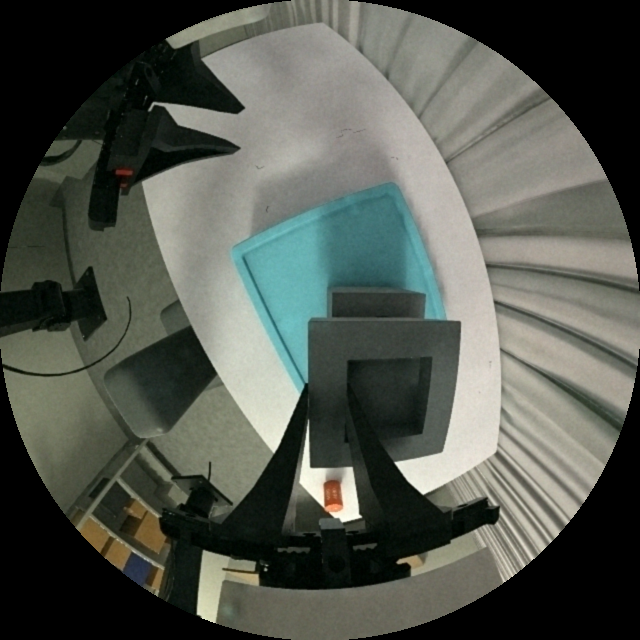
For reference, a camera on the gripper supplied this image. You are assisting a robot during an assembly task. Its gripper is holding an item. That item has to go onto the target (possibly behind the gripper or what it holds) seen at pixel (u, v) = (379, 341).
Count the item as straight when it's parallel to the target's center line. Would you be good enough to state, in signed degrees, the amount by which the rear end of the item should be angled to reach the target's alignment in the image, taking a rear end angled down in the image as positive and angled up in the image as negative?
+10°
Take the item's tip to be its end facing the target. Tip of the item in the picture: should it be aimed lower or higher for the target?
higher
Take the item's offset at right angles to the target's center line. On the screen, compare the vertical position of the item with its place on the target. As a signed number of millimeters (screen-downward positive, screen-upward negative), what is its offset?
+21.0 mm
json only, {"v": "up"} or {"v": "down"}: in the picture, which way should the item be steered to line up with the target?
{"v": "up"}
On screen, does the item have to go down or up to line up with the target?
Up
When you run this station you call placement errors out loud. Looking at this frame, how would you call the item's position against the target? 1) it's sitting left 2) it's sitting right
1
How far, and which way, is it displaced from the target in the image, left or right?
18.9 mm left
